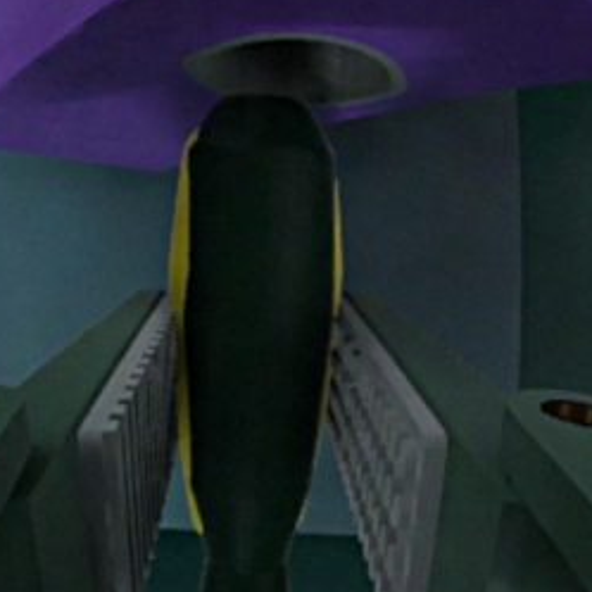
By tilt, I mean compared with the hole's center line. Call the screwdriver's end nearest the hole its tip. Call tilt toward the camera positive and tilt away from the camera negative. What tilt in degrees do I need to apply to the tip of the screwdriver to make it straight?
-9°

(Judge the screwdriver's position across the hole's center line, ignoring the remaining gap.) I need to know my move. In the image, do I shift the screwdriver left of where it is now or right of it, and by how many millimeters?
Right of it, 5.1 mm

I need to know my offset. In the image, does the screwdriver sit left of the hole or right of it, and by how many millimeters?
Left of it, 5.1 mm

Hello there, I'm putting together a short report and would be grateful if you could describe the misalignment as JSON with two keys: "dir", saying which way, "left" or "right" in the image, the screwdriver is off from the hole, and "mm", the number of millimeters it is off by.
{"dir": "left", "mm": 5.1}

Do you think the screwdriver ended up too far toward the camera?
No

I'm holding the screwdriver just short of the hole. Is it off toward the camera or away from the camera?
It's off away from the camera.
